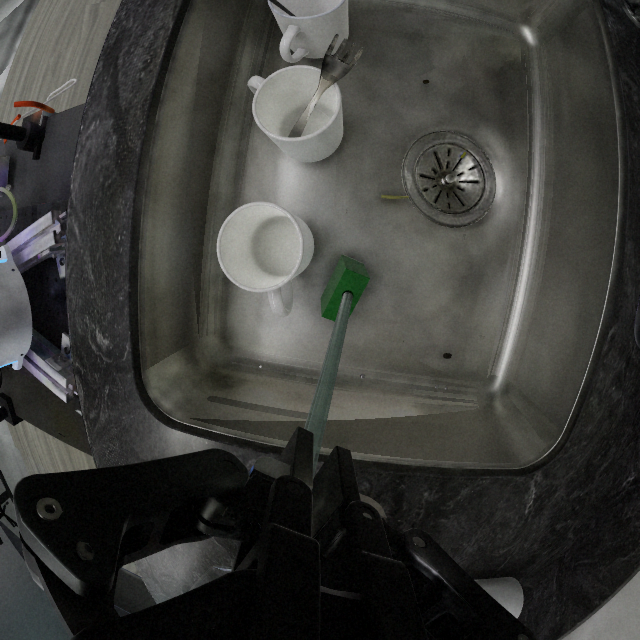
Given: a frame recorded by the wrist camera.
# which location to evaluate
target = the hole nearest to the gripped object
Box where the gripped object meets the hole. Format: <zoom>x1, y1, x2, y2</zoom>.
<zoom>300, 250, 400, 350</zoom>
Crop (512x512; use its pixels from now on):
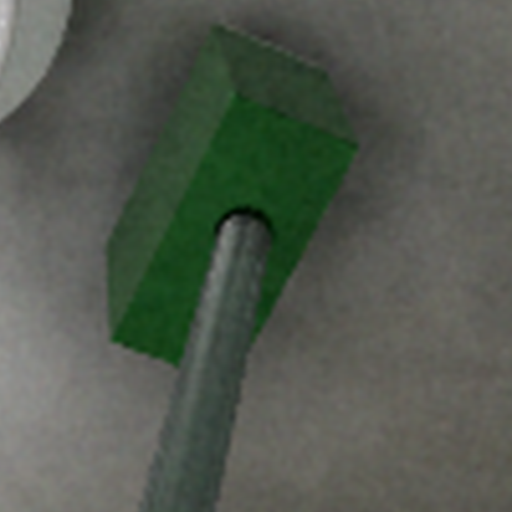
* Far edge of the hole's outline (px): (250, 261)
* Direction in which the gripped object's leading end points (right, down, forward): [0.17, -0.44, 0.88]
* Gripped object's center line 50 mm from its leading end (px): (214, 360)

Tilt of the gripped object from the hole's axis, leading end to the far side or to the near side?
Far side

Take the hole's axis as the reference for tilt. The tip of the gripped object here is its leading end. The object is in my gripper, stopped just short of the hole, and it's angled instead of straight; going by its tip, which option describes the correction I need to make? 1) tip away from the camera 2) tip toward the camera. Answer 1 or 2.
2
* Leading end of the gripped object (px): (243, 240)
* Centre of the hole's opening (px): (244, 234)
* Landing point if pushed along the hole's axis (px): (242, 234)

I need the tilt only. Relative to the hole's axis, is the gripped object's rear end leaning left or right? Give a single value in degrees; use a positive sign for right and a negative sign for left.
-9.9

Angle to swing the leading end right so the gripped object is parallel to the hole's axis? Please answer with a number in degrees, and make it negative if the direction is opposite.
-9.9
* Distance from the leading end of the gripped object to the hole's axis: 0.4 mm
